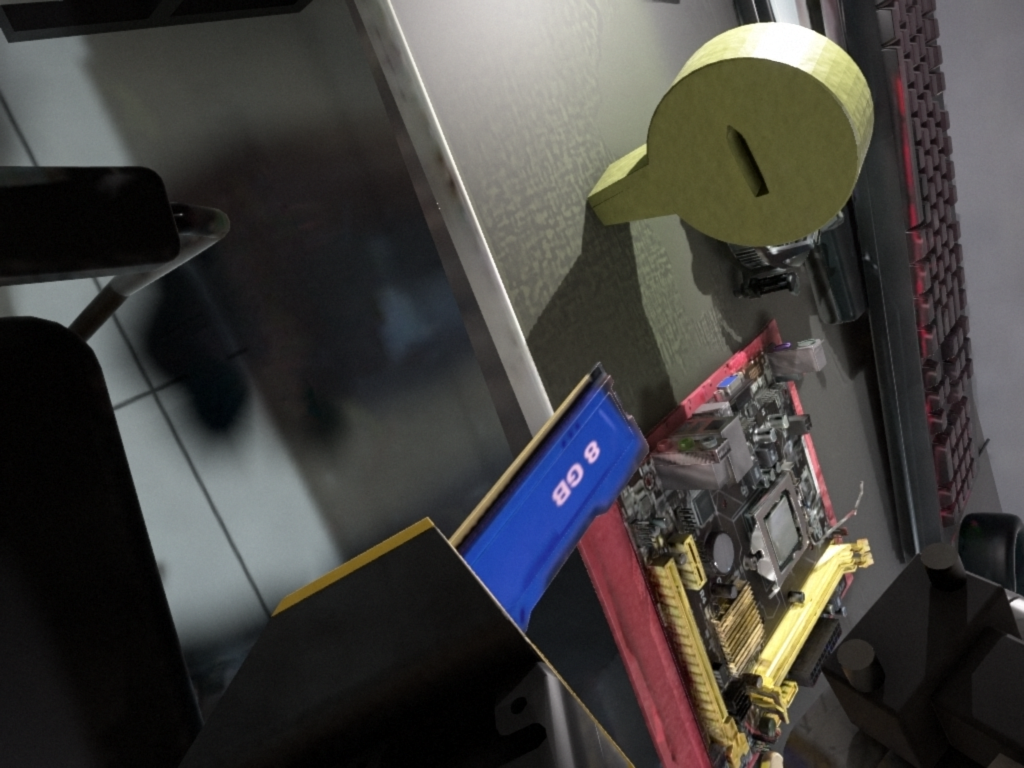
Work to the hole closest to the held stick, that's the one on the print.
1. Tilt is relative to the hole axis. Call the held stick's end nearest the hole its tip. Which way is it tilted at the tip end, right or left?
right
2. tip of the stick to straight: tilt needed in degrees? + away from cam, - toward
-3°
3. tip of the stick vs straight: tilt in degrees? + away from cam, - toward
+3°
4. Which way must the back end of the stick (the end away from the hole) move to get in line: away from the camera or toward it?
Away from the camera
